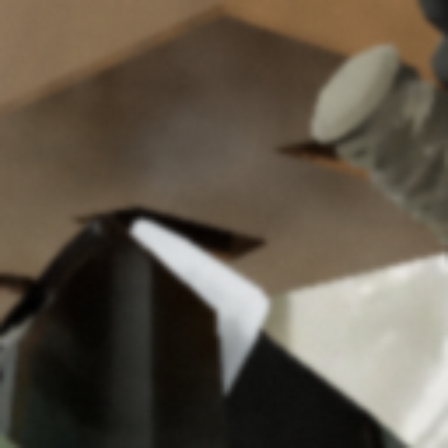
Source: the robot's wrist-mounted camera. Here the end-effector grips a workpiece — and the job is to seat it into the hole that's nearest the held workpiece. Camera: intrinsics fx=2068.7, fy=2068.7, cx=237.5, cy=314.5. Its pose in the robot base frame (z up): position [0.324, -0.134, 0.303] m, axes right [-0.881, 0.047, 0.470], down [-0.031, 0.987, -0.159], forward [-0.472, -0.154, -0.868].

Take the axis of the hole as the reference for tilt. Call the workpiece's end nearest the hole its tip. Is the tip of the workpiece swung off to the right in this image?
Yes.
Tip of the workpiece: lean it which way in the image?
Left
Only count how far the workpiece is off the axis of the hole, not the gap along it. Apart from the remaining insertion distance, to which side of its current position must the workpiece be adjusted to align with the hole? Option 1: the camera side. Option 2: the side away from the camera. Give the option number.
2
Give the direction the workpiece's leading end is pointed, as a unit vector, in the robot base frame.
[-0.46, -0.88, 0.10]
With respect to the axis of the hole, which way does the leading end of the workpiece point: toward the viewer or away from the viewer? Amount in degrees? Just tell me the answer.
Away, 2.6°
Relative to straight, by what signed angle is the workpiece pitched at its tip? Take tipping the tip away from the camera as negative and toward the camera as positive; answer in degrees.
-2.6°
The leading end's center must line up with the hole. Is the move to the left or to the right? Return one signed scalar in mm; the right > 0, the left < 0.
-4.0
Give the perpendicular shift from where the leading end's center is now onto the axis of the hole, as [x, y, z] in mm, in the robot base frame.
[-0.2, 0.0, -9.8]
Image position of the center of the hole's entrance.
[177, 233]
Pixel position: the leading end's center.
[215, 255]
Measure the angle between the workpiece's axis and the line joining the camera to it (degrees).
73.6°
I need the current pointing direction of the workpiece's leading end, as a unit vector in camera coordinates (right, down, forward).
[0.41, -0.87, 0.26]
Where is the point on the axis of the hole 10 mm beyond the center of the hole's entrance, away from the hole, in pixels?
[168, 326]
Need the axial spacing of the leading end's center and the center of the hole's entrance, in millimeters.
4.3 mm
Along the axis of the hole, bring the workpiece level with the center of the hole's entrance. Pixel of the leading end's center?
[219, 213]
